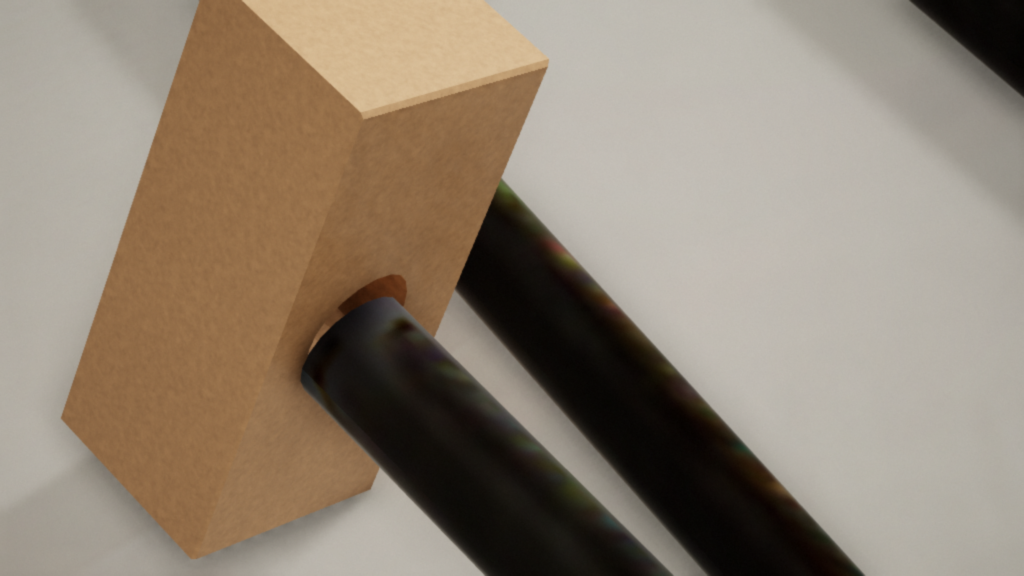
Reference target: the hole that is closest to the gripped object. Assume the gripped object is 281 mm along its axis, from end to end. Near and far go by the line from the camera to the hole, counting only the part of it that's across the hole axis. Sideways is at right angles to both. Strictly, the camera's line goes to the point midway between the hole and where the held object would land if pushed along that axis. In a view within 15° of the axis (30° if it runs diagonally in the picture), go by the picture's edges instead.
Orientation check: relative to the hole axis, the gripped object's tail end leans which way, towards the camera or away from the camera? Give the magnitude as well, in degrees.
towards, 1°
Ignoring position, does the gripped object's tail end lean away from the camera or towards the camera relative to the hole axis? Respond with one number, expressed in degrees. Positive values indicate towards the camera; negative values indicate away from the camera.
+1
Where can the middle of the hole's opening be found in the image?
(358, 325)
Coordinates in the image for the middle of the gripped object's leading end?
(350, 344)
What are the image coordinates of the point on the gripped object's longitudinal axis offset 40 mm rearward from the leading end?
(525, 522)
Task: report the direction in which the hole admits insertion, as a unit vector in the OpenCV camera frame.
[-0.65, -0.62, 0.43]
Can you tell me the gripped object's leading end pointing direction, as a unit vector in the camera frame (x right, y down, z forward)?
[-0.64, -0.62, 0.45]
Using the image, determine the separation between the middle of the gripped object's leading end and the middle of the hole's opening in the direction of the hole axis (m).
0.0011 m
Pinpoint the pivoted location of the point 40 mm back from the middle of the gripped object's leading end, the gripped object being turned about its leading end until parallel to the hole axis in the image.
(529, 522)
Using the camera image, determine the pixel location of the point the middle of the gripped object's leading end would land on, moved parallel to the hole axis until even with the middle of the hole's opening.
(345, 339)
